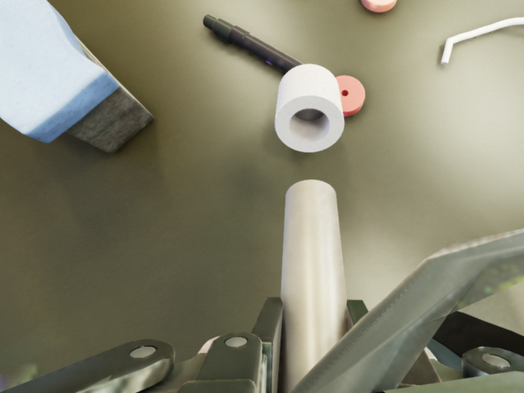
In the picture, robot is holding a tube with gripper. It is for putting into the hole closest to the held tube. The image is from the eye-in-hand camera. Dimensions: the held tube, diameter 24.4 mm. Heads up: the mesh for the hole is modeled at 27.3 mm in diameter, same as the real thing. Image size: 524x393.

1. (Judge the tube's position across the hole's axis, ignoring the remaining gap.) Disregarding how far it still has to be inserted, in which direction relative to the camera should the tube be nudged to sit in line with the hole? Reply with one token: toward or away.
away
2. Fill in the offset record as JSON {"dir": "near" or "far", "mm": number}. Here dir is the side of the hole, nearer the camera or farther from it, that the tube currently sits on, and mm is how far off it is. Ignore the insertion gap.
{"dir": "near", "mm": 8.9}
